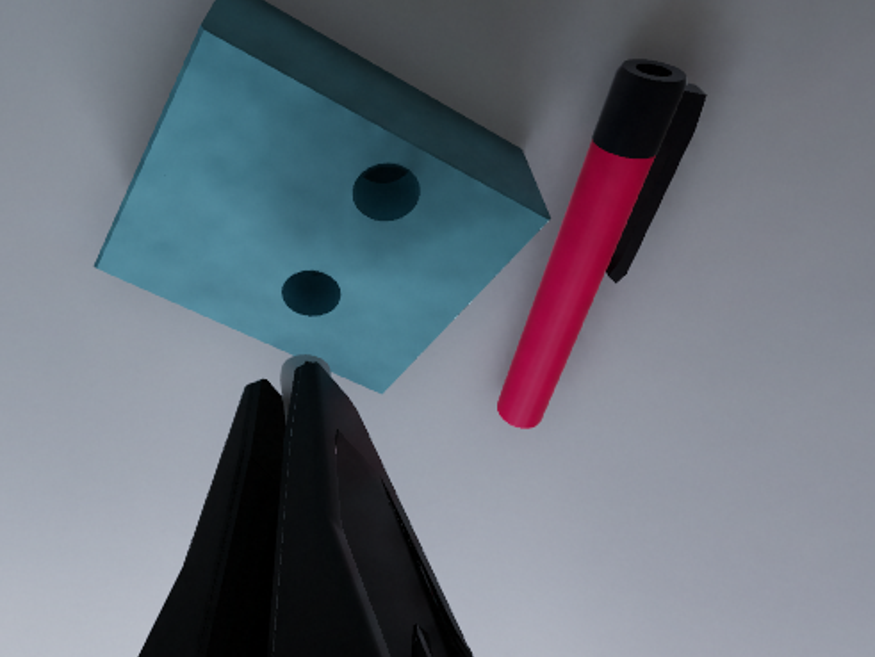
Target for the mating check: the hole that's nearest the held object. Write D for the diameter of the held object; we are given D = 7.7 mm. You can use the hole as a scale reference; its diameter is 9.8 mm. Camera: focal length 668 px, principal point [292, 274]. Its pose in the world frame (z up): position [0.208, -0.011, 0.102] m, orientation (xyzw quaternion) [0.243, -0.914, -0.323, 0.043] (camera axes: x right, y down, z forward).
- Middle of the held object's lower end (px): [305, 371]
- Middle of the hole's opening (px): [311, 293]
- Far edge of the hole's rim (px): [309, 316]
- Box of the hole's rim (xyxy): [281, 270, 340, 316]
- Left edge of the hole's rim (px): [281, 291]
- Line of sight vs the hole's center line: 39.5°
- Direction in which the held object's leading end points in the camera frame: [0.07, -0.63, 0.77]
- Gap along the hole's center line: 0.0131 m
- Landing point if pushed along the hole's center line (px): [310, 316]

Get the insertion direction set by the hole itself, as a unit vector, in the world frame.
[0.00, 0.00, -1.00]

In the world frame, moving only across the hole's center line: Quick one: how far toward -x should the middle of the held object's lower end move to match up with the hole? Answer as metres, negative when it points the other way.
-0.0023

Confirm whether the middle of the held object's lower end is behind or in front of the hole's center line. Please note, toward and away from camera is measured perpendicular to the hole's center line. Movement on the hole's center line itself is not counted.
Behind

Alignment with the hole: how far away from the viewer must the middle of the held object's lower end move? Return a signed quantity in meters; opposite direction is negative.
-0.0049

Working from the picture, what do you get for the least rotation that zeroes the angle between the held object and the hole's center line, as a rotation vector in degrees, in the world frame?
[1, 1, 0]

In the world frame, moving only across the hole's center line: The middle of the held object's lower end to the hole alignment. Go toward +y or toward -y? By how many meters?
0.0043 m -y
